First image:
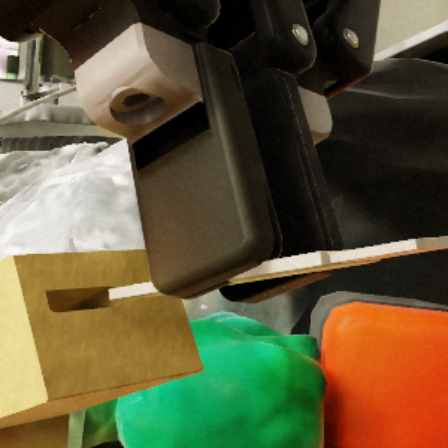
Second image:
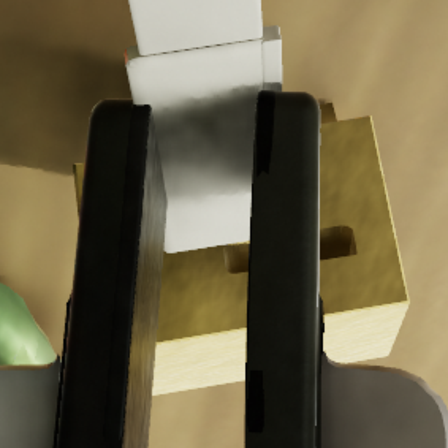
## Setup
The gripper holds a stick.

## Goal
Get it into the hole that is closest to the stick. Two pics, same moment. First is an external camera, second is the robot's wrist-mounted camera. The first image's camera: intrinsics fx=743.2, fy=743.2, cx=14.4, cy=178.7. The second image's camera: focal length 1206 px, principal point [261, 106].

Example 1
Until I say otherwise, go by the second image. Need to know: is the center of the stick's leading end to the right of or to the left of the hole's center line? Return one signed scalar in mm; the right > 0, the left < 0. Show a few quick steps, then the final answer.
Leading end at [222, 239], hole at [289, 249]
Gap along the axis ≈ 6.1 mm
Pushed straight in, it lands at [225, 250]
Its miss has a component of 63.8 px to the left
Scale that way ≈ 7.56 px/mm
Offset = 63.8 / 7.56 = 8.4 mm
Answer: -8.4
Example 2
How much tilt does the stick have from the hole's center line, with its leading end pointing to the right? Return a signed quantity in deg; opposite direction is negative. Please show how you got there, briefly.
Leading end at [222, 239]
30 mm back along its center line: [209, 116]
If it were straight, that would be at [204, 168]
The difference has a component of 4.0 px to the right
At about 9.48 px/mm, that's 4.0 / 9.48 = 0.4 mm
Its back end leans asin(0.4 / 30) = 1° that way, so its leading end points to the left
Answer: -1
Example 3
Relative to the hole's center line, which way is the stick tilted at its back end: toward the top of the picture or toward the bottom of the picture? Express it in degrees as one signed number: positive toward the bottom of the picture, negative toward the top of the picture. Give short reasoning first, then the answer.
Leading end at [222, 239]
30 mm back along its center line: [209, 116]
If it were straight, that would be at [204, 168]
The difference has a component of 53.6 px toward the top of the picture
At about 9.0 px/mm, that's 53.6 / 9.0 = 6.0 mm
Its back end leans asin(6.0 / 30) = 12° that way, so its leading end points toward the bottom of the picture
Answer: -12
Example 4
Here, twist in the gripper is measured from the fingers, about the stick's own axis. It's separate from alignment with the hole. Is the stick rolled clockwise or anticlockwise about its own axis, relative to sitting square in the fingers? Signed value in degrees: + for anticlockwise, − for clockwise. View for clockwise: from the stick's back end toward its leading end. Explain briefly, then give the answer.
Across its leading end, its midline runs from [163, 248] to [281, 230]
Square in the fingers, that would run from [163, 237] to [282, 240]
So it's rolled about 11° anticlockwise
Answer: 11
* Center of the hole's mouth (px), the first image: [83, 298]
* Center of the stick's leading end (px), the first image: [138, 292]
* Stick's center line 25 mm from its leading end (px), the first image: [245, 274]
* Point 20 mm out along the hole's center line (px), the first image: [157, 262]
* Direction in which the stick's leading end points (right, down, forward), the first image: [-0.55, 0.24, 0.80]
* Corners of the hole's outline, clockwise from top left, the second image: [222, 245], [351, 223], [357, 254], [227, 276]
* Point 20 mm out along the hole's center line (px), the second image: [287, 208]
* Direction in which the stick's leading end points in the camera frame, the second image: [0.02, 0.53, 0.85]
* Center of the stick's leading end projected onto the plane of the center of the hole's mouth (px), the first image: [117, 302]
